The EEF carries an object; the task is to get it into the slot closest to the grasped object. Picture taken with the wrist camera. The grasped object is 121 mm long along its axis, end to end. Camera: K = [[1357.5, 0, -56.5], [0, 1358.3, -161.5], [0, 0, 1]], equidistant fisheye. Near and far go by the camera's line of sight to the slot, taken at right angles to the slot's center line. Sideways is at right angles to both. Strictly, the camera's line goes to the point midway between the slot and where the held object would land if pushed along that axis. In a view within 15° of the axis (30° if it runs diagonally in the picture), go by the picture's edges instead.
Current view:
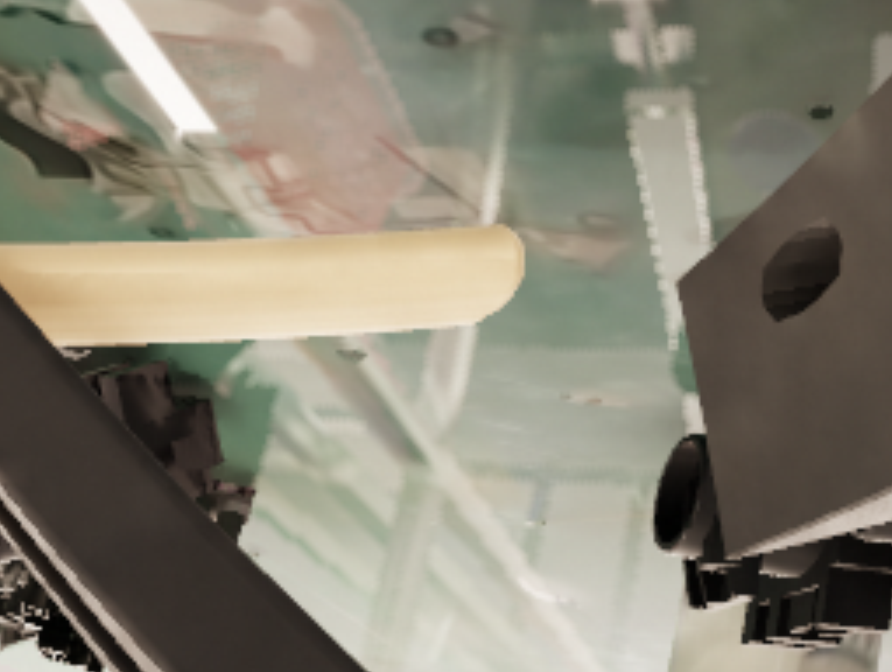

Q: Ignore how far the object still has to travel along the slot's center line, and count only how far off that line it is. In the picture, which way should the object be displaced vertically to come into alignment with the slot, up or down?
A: Down

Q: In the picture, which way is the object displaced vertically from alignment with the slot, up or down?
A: Up

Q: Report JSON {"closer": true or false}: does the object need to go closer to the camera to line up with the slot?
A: {"closer": true}

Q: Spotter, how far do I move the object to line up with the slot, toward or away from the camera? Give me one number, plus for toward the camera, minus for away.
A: +2.4 mm
